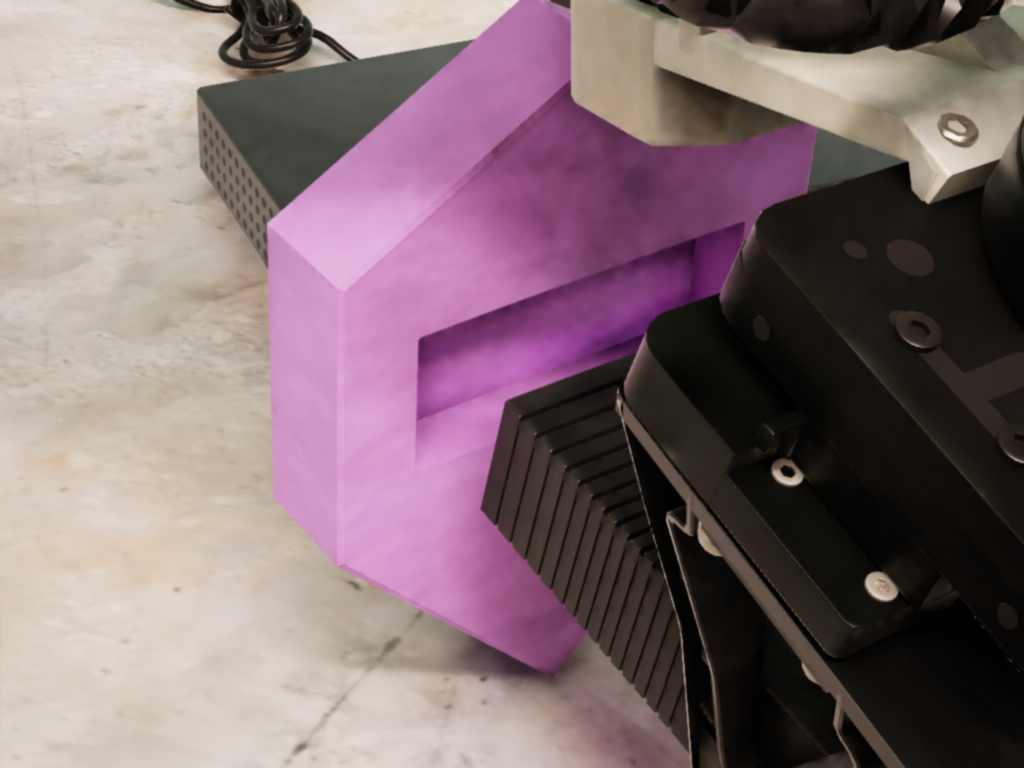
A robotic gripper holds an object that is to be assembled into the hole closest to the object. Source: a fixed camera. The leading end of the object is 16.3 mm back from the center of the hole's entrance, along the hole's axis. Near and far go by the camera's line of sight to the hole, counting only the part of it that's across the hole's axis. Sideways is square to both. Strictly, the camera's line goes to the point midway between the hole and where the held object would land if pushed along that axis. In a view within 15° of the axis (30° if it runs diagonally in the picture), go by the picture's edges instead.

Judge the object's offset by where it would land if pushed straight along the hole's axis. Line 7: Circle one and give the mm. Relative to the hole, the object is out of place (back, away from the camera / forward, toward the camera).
Back, away from the camera, 3 mm
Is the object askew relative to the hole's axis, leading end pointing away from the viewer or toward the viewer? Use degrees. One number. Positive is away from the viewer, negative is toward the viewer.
-6.7
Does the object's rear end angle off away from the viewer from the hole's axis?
Yes
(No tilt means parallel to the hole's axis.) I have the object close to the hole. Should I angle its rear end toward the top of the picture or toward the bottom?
Top
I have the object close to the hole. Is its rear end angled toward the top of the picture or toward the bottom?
Bottom
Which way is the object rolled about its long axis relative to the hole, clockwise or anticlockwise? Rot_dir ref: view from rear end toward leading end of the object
Clockwise
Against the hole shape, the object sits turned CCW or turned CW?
CW
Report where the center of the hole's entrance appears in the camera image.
(583, 343)
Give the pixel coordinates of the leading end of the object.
(651, 395)
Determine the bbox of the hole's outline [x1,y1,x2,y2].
[414, 219, 745, 474]
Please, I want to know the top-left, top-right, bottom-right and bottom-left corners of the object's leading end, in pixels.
(505, 398), (815, 286), (778, 392), (480, 509)
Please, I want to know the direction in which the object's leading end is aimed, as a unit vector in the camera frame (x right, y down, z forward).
[-0.57, -0.62, 0.54]
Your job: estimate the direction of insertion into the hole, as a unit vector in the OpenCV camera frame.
[-0.58, -0.51, 0.64]
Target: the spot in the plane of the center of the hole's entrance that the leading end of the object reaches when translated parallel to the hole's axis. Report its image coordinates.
(594, 347)
